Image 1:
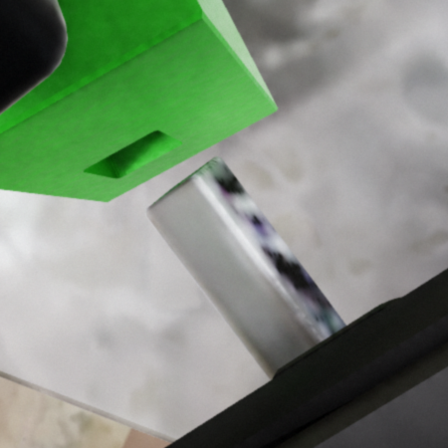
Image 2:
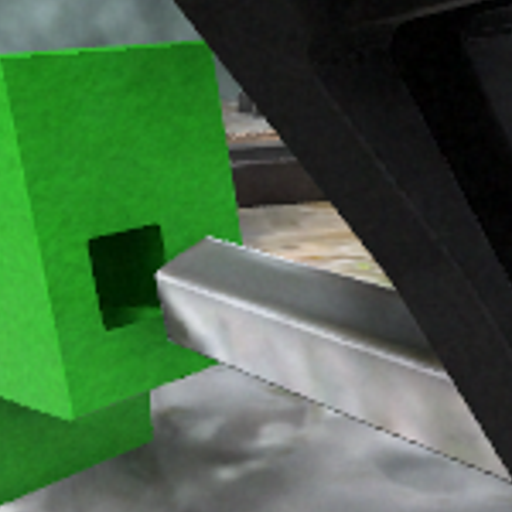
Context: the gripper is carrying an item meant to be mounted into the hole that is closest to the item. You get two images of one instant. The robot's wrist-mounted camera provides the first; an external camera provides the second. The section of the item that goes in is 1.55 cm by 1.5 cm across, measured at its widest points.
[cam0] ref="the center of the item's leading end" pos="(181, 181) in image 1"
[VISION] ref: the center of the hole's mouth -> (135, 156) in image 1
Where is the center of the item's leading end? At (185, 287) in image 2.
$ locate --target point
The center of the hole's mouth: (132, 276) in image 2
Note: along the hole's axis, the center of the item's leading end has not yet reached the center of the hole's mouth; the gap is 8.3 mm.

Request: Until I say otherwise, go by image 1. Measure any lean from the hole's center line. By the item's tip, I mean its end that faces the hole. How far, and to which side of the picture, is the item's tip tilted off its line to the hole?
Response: 12° to the left
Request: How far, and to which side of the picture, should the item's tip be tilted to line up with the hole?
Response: 12° to the right
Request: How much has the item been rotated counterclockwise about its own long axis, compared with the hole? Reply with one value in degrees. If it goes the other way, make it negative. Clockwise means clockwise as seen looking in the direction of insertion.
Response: 15
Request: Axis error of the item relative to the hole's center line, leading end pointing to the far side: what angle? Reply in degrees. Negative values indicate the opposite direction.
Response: -14
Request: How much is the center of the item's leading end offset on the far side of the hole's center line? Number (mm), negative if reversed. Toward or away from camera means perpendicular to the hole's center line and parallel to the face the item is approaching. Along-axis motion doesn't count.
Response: 2
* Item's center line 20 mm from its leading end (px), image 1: (240, 259)
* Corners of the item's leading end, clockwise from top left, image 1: (140, 213), (169, 188), (220, 152), (195, 173)
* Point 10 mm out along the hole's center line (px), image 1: (156, 200)
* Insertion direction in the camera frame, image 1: [-0.44, -0.88, 0.19]
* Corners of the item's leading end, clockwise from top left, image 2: (150, 271), (206, 233), (216, 302), (164, 342)
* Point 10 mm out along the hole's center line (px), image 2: (164, 277)
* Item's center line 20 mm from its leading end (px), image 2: (274, 319)
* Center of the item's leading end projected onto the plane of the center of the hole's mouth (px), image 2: (158, 286)
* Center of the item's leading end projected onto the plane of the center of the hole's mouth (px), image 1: (164, 145)
